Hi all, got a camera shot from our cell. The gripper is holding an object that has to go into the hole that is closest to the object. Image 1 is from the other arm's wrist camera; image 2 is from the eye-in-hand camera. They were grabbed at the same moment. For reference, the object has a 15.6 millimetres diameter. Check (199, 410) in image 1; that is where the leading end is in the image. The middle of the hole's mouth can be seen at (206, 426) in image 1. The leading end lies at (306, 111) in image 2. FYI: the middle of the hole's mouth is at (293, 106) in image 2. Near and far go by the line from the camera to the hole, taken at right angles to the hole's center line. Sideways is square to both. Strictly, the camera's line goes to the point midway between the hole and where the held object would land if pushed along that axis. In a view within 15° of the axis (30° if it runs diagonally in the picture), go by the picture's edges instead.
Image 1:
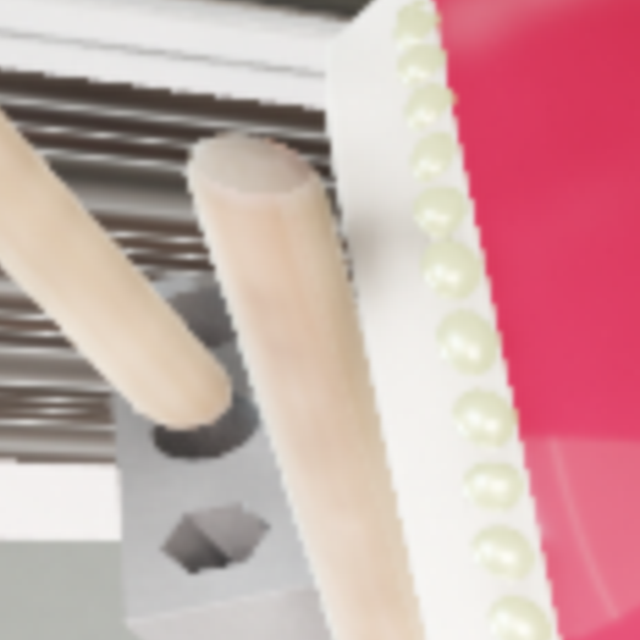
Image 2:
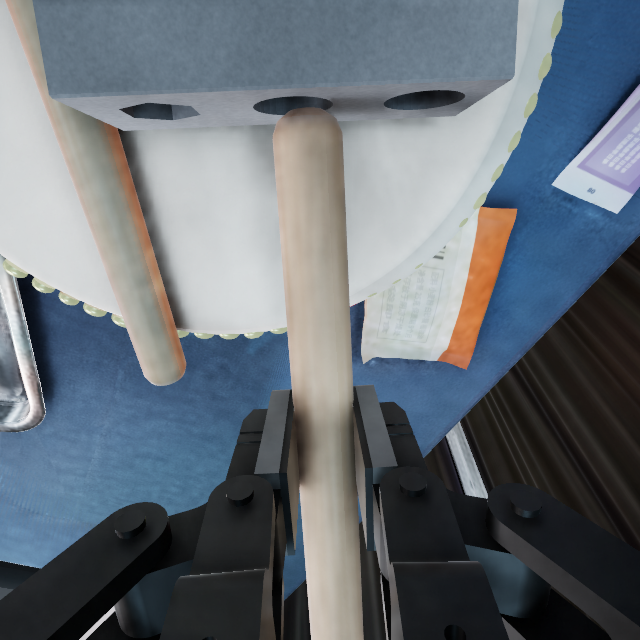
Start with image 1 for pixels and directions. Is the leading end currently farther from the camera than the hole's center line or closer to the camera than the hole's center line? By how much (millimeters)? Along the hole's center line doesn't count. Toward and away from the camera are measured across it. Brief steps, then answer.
Image 1: leading end at (199, 410), hole at (206, 426)
Image 2: leading end at (306, 111), hole at (293, 106)
Let g be the gap along the axis, d the offset away from image 1's camera, and s the offset to the right in image 1
s ≈ 0.9 mm
In image 1 it looks 2.5 mm out along the axis: 0.82 g + 0.57 d = 2.5
In image 2 it looks 2.8 mm across the axis (right is positive): 0.91 d + 0.41 s = 2.8
Solving: g = 1.2 mm, d = 2.7 mm
Answer: 2.7 mm farther

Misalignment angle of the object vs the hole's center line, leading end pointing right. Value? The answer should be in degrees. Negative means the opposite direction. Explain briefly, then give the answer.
Leading end at (199, 410)
30 mm back along its center line: (70, 267)
If it were straight, that would be at (70, 268)
The difference has a component of 1.2 px right
At about 6.63 px/mm, that's 1.2 / 6.63 = 0.2 mm
Its back end leans asin(0.2 / 30) = 0° that way
Answer: 0

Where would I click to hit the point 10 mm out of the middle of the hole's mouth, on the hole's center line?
(165, 381)

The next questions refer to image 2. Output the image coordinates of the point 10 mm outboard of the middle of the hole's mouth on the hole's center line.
(295, 154)

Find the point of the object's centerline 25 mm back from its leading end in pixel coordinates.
(312, 226)

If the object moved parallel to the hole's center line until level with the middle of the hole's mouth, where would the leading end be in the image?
(305, 105)

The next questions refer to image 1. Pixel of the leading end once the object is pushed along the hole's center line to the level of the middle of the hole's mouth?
(204, 416)
